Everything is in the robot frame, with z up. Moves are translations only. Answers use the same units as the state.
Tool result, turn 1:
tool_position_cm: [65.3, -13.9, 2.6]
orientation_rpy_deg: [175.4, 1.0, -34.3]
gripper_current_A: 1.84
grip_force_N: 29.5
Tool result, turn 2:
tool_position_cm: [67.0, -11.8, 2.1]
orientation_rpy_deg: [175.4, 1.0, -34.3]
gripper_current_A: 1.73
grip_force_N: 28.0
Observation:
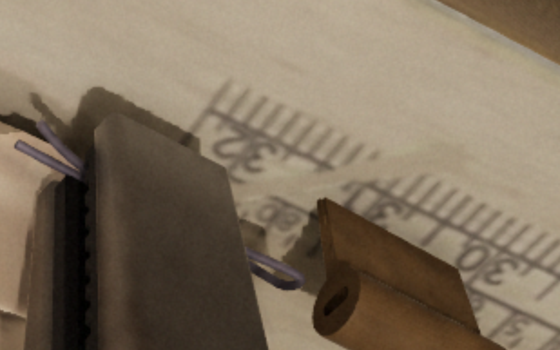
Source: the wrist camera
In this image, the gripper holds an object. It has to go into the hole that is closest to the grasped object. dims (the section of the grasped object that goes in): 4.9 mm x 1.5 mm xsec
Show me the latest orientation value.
[175.4, 1.0, -34.3]
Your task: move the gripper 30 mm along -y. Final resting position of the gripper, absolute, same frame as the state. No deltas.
[67.0, -14.8, 2.1]
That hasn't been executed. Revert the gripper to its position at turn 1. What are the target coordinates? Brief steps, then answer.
Now at [67.0, -11.8, 2.1]
Move by [-1.7, -2.1, 0.5]
x: 67.0 - 1.7 = 65.3
y: -11.8 - 2.1 = -13.9
z: 2.1 + 0.5 = 2.6
So: [65.3, -13.9, 2.6]
